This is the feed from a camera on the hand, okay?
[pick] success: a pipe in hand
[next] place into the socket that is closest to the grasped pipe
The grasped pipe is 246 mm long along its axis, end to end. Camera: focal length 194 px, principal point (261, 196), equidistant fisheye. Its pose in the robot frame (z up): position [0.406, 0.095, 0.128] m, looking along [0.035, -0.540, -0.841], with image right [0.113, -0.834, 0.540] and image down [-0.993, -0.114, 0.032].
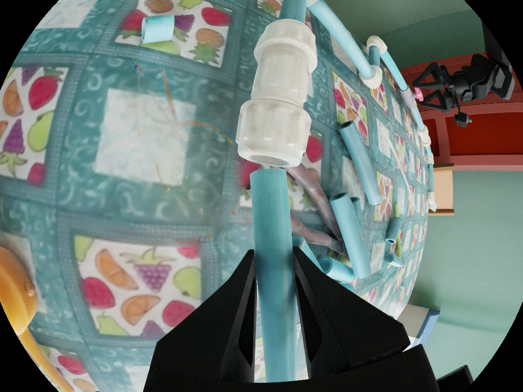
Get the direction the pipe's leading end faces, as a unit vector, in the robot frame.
[0.98, 0.10, -0.18]
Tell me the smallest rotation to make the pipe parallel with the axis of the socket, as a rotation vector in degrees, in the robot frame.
[0, -13, -8]
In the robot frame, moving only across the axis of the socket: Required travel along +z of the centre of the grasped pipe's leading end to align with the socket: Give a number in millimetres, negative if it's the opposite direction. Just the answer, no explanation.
4.9
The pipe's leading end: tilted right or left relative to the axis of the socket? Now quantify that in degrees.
14 degrees left
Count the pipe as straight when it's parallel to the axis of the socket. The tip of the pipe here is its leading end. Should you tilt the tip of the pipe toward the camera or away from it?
toward
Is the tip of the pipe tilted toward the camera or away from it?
away
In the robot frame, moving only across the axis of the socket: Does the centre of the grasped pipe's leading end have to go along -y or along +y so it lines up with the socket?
+y
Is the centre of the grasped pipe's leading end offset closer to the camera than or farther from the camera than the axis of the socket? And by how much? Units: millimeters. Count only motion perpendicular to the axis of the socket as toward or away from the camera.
Can't tell exactly from this view: somewhere between 1.0 mm farther and 13.0 mm farther. I'd look again from closer, or from another side.
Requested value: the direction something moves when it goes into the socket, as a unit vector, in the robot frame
[1.00, -0.04, 0.05]
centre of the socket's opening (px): (268, 160)
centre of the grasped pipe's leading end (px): (267, 171)
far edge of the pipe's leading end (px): (267, 175)
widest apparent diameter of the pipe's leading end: 36 px
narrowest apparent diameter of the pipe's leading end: 9 px
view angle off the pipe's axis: 75 degrees
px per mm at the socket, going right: 1.8
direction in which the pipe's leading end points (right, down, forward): [-0.07, -0.99, 0.13]
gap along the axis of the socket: 5.3 mm
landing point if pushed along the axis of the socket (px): (269, 162)
